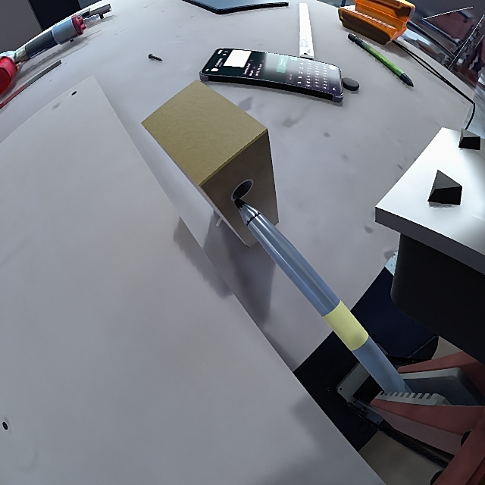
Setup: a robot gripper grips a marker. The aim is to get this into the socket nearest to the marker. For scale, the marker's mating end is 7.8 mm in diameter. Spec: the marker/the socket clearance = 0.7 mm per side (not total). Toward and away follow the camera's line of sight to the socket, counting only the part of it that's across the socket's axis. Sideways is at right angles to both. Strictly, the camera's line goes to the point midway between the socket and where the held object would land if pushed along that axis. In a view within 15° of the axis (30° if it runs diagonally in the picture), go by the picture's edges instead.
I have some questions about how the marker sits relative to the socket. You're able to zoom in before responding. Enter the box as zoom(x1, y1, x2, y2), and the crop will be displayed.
zoom(200, 150, 320, 270)
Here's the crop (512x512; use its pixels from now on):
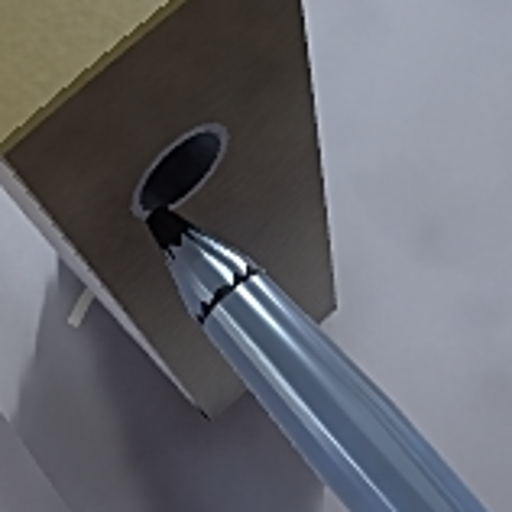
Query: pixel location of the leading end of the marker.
(155, 214)
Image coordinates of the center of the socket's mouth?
(180, 172)
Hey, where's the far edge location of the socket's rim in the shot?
(194, 187)
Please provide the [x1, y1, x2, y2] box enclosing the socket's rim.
[139, 130, 221, 211]
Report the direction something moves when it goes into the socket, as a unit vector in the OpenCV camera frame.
[-0.65, -0.72, 0.26]
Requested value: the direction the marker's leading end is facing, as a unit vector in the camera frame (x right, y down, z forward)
[-0.64, -0.74, 0.19]
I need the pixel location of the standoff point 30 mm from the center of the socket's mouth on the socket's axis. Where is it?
(420, 418)
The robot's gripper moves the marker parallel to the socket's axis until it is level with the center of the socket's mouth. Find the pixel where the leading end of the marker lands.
(140, 199)
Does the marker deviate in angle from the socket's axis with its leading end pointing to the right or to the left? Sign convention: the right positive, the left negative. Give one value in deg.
+1.8
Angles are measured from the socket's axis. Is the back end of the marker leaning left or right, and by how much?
Left, 1.8°
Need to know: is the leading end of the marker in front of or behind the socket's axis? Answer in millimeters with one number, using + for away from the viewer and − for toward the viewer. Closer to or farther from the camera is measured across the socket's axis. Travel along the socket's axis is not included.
-1.9
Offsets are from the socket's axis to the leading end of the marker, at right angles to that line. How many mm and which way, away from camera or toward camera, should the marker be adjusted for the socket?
1.9 mm away from the camera.
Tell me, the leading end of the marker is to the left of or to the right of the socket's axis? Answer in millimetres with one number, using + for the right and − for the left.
-4.2
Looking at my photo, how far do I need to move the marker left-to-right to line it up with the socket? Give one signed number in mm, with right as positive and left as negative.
+4.2 mm
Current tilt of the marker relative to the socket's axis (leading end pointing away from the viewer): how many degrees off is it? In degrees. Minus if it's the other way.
-4.1
